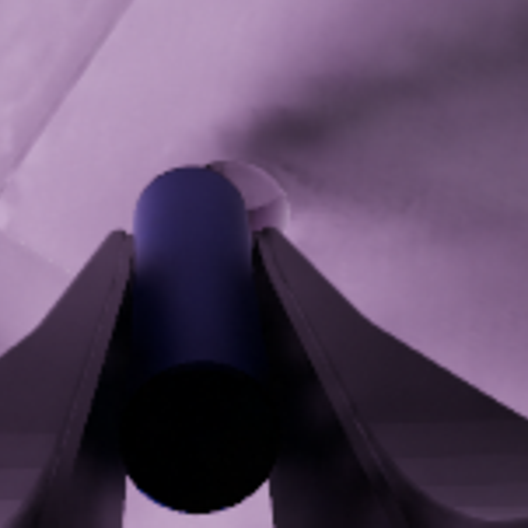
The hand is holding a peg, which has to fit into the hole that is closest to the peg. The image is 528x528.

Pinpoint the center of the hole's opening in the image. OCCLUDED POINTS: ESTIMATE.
(231, 211)

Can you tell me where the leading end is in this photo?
(190, 219)

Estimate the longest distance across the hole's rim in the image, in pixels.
113 px

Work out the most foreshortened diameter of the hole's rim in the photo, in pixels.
98 px

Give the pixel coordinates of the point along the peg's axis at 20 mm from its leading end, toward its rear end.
(193, 291)

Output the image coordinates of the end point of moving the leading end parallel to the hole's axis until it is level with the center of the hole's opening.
(202, 160)

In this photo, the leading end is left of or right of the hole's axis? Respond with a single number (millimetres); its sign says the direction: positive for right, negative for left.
-6

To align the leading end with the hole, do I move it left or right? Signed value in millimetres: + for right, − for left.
+6

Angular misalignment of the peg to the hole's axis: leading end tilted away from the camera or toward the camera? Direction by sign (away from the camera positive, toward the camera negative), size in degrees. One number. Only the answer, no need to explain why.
+11

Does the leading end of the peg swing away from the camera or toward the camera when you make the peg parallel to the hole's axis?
toward

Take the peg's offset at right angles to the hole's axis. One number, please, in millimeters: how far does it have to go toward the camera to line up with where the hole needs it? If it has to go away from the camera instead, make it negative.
-8 mm

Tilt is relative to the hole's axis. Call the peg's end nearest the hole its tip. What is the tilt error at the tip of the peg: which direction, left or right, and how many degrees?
Left, 7°

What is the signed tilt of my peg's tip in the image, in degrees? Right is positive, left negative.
-7°
